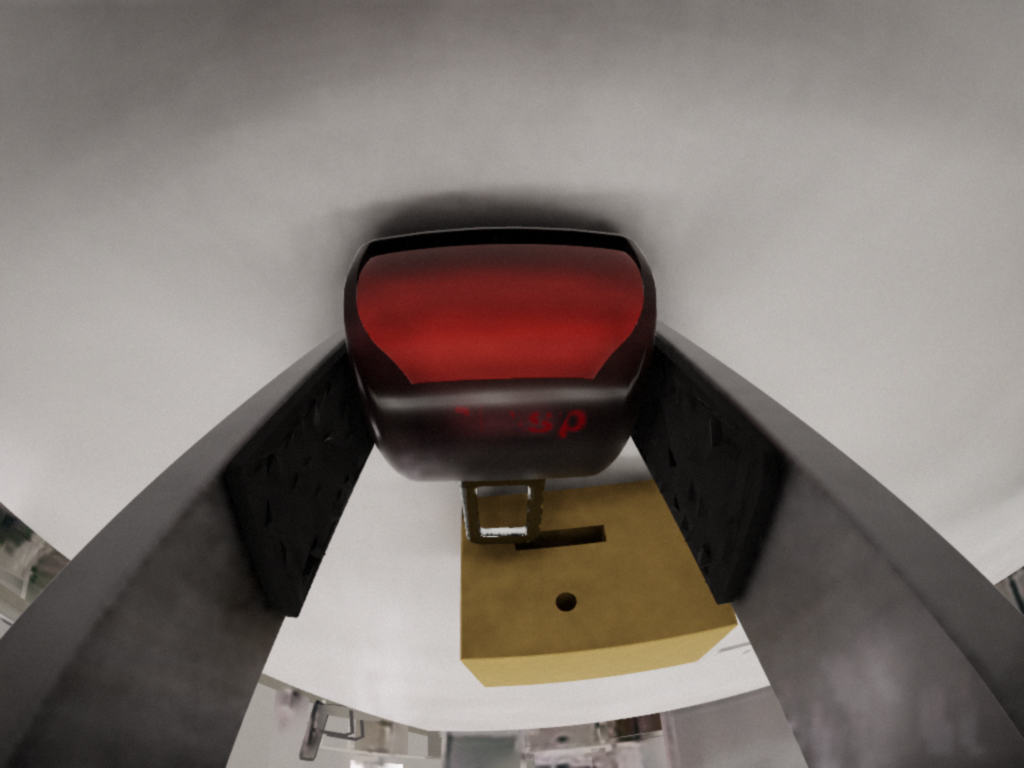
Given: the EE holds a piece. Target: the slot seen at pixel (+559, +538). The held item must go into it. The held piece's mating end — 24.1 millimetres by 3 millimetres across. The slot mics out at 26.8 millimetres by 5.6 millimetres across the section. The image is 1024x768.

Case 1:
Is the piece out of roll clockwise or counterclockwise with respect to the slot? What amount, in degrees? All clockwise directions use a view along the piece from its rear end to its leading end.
0 degrees
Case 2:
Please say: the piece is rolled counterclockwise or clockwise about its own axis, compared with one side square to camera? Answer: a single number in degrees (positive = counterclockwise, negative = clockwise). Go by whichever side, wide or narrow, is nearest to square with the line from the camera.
1
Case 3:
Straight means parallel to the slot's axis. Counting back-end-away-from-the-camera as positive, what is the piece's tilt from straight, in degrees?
2 degrees
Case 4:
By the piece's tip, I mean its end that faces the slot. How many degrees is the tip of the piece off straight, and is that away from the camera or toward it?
2°, toward the camera
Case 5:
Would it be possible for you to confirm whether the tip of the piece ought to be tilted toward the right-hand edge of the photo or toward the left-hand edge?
It ought to be tilted toward the right-hand edge.
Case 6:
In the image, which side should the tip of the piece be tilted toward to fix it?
Right
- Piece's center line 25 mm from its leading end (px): (502, 489)
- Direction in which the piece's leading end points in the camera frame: [-0.01, 0.75, 0.66]
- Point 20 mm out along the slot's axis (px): (558, 502)
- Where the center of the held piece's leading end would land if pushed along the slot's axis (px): (503, 542)
